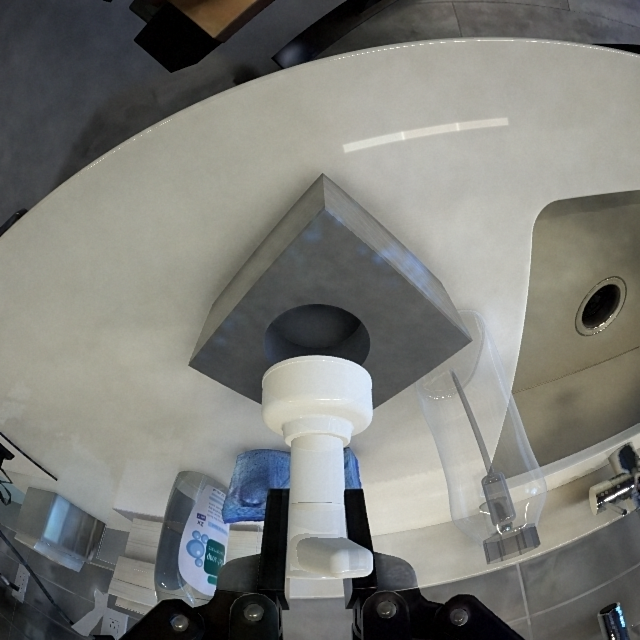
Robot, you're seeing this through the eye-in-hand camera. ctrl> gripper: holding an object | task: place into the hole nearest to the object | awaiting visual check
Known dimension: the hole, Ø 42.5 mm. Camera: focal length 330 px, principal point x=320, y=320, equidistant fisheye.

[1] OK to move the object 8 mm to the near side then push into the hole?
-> No. Swing the object's rear end 12 degrees to the near side, pivoting on its leading end. Then make that move, and slide it straight in.
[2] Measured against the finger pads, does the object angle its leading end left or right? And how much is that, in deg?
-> Right, 1 degree
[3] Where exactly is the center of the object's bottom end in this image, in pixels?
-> x=316, y=385
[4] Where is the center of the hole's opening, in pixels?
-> x=316, y=348
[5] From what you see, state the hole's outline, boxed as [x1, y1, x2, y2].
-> [263, 303, 370, 383]
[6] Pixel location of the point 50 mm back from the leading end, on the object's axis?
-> x=316, y=517
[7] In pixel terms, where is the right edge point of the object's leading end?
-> x=371, y=384
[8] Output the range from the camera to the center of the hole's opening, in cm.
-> 13.1 cm
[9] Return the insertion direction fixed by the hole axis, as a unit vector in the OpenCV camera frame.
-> [-0.01, -0.61, 0.79]
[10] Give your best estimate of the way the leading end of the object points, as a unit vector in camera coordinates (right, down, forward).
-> [0.00, -0.77, 0.64]
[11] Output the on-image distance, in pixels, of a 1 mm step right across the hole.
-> 2.5
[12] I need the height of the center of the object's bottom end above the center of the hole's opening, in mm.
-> 13 mm
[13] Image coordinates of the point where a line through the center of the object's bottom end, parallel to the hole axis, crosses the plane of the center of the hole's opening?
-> x=316, y=361
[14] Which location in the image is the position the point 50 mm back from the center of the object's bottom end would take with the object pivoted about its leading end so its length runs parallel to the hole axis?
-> x=317, y=510
